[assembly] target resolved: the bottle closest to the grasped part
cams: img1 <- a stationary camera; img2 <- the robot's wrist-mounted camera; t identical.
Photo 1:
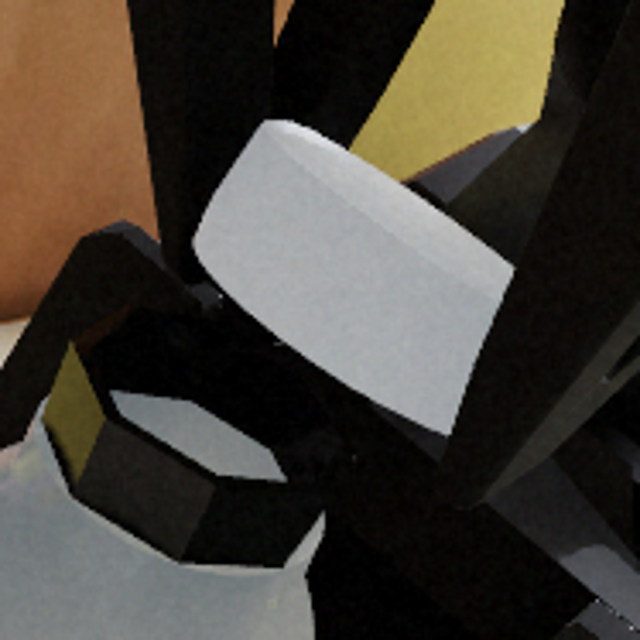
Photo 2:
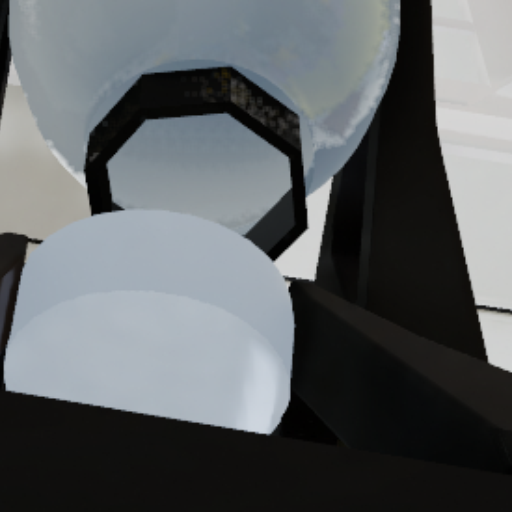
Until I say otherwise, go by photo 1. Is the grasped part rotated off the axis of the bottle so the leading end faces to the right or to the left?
Left
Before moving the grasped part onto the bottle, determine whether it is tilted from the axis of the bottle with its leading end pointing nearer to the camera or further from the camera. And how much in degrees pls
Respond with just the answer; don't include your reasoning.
Nearer, 13°
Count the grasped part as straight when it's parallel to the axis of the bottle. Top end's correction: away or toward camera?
toward
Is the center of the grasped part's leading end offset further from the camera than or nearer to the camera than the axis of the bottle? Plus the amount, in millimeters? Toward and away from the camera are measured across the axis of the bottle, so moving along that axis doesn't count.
Further, 8 mm
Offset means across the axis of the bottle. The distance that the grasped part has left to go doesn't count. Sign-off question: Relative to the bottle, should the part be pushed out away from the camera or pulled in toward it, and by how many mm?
In toward the camera, 8 mm
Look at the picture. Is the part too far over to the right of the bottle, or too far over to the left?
right
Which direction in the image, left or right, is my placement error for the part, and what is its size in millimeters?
Right, 7 mm
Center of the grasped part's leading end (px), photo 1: [344, 335]
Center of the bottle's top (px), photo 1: [222, 395]
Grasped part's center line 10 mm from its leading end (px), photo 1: [410, 234]
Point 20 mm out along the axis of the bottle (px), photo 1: [329, 182]
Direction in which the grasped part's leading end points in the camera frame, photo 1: [-0.55, 0.77, 0.33]
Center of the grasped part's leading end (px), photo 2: [153, 305]
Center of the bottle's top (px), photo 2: [196, 199]
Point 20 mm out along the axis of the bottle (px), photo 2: [189, 308]
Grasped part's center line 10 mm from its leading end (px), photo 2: [146, 378]
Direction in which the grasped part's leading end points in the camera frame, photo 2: [0.09, -0.68, 0.73]
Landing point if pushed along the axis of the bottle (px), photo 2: [156, 272]
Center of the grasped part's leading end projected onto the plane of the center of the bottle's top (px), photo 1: [313, 392]
